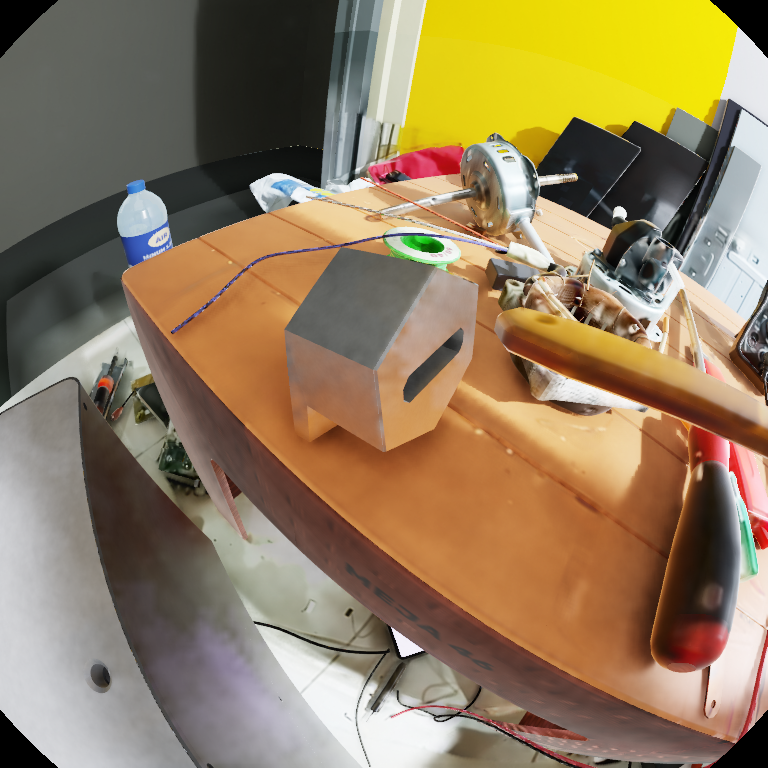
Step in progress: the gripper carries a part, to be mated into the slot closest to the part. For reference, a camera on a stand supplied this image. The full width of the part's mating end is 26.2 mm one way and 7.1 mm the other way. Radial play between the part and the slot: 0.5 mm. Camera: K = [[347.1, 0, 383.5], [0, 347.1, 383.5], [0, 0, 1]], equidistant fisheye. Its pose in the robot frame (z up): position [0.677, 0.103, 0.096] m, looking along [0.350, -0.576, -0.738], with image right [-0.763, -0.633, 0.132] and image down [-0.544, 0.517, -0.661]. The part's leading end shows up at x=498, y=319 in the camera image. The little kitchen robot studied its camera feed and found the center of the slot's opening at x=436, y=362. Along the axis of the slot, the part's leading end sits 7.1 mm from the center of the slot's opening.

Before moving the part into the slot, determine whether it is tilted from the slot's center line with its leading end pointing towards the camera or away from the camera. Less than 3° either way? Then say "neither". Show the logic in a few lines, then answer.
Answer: If it were straight, the part would be seen about 74° from end-on
It's seen about 75° from end-on
Its back end leans 75 - 74 = 1° away from the camera, so its leading end points towards the camera
Answer: neither

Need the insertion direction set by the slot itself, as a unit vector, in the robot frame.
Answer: [0.97, 0.01, -0.23]

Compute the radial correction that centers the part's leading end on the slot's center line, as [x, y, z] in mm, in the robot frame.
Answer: [-1.5, 19.3, -5.5]

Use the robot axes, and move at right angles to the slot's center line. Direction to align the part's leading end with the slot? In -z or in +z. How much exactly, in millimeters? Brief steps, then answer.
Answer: Move down in the image ≈ 15.5 mm, along [-0.20, 0.56, -0.80]
Move away from the camera ≈ -12.7 mm, along [-0.12, -0.83, -0.55]
z: 15.5 × -0.8 + -12.7 × -0.55 = -5.4 mm
Answer: -z, 5.4 mm

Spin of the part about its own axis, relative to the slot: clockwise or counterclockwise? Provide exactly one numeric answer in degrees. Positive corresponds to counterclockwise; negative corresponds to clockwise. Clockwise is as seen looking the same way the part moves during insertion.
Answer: -13

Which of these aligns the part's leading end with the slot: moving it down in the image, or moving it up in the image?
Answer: Down

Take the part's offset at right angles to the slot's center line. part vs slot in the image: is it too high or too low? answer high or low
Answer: high

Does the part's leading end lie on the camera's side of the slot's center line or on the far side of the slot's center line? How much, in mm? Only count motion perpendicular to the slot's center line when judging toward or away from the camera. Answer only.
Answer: Far side, 12.7 mm
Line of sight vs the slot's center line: 66°
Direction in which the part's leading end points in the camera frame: [-0.79, -0.36, 0.49]
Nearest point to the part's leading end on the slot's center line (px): x=462, y=373
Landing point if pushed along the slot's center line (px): x=474, y=311
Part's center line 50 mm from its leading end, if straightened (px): x=677, y=391
